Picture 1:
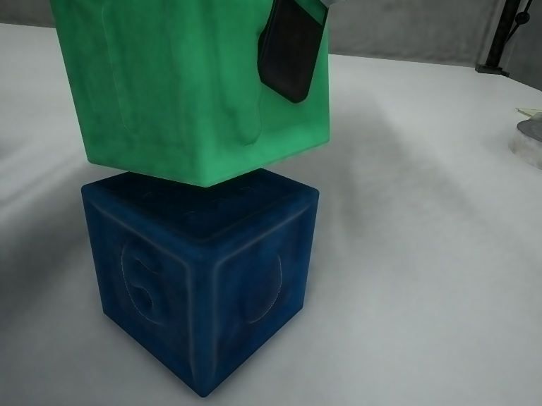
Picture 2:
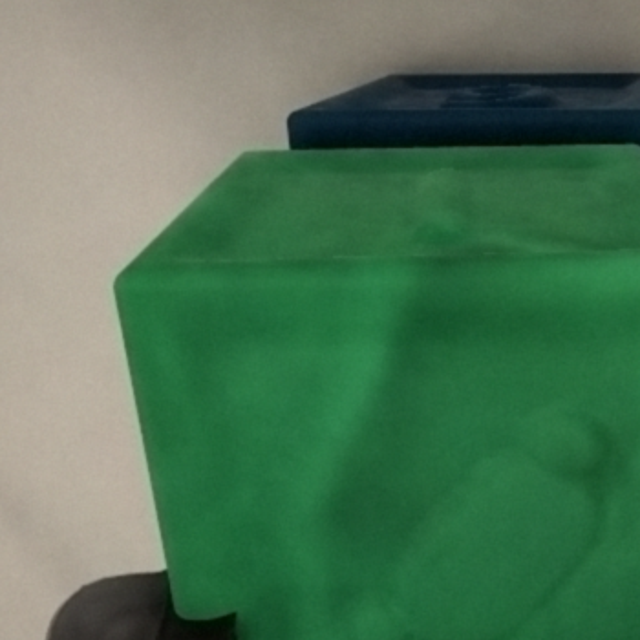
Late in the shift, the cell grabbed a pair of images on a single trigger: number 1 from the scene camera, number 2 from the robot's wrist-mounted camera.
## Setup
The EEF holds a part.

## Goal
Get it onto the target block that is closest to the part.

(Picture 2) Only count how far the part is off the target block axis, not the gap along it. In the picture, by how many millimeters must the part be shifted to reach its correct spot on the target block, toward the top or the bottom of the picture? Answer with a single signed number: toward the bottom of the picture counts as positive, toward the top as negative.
-2 mm
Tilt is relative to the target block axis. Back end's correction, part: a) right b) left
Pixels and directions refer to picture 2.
b
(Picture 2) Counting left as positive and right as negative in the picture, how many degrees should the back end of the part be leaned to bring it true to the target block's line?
12°
